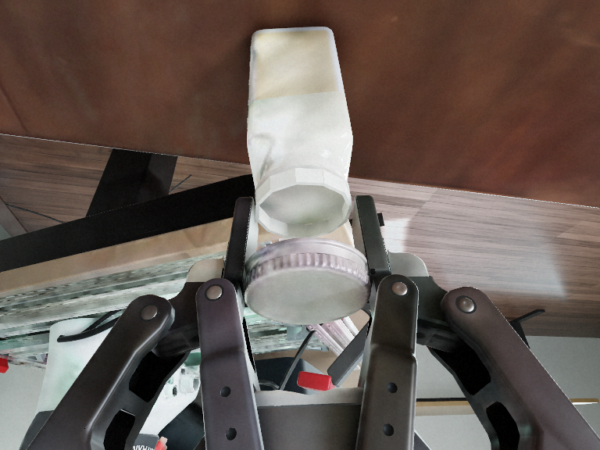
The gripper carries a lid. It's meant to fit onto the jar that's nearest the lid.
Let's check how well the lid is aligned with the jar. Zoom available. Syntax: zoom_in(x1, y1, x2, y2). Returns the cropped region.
zoom_in(200, 110, 410, 320)
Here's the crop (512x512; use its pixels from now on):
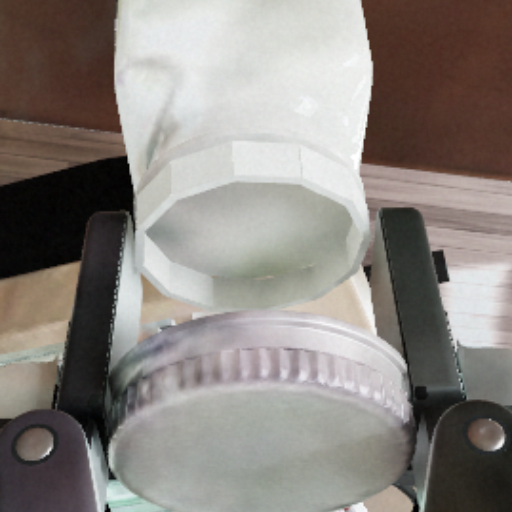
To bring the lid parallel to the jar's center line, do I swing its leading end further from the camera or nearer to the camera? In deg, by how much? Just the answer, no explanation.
Nearer, 5°
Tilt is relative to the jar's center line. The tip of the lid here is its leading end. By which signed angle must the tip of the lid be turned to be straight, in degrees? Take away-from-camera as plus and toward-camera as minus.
-5°
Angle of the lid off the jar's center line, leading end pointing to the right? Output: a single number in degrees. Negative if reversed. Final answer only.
0
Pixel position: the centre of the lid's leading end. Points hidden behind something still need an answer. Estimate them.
[258, 399]
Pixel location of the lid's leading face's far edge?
[262, 467]
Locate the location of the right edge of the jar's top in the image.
[370, 245]
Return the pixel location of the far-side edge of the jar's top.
[255, 313]
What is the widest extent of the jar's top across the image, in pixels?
236 px
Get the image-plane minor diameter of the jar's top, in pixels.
138 px
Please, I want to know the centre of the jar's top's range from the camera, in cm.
13.5 cm
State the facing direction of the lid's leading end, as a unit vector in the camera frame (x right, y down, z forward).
[-0.03, -0.78, 0.63]
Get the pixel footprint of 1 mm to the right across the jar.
6.2
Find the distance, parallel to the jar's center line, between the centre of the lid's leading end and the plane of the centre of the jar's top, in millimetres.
25.9 mm
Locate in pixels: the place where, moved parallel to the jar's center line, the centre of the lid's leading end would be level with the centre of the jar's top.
[250, 253]
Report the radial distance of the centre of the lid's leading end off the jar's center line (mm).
0.4 mm
